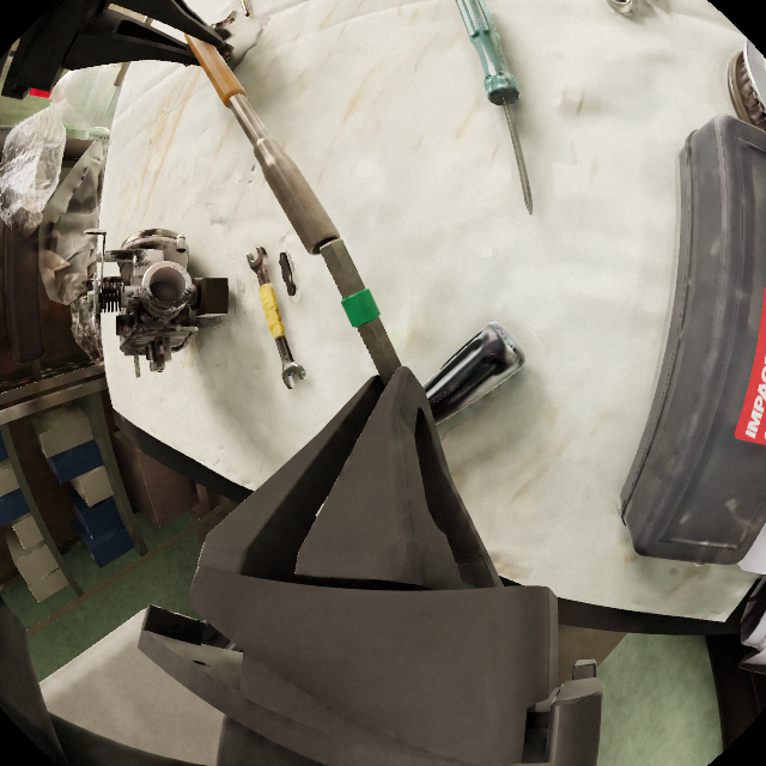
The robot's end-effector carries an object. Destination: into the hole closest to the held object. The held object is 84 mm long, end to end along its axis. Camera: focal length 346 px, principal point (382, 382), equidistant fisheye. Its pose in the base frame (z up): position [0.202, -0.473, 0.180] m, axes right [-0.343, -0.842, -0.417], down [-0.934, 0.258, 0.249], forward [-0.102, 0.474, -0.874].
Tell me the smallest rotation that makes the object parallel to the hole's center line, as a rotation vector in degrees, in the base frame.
[-2, 10, 11]

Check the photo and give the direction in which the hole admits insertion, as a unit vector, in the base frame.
[0.98, 0.19, 0.02]

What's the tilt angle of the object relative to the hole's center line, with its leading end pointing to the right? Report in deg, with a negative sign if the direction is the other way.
5

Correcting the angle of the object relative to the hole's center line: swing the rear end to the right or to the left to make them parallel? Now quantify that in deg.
Right, 5°

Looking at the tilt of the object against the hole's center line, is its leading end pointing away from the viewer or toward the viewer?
Toward

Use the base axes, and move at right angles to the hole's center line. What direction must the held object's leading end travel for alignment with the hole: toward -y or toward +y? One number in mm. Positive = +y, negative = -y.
2.3

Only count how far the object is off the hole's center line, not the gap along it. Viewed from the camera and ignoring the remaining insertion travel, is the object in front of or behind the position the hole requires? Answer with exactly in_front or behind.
in_front

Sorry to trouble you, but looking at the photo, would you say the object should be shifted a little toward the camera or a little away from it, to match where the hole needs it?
away

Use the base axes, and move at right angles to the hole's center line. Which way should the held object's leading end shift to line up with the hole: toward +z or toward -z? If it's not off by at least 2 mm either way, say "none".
none
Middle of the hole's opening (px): (325, 245)
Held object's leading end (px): (329, 243)
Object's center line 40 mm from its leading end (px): (381, 352)
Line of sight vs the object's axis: 81°
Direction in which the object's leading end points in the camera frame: [-0.42, -0.87, -0.27]
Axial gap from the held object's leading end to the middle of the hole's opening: 1.2 mm
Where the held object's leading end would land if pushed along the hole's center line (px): (328, 240)
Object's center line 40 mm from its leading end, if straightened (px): (392, 349)
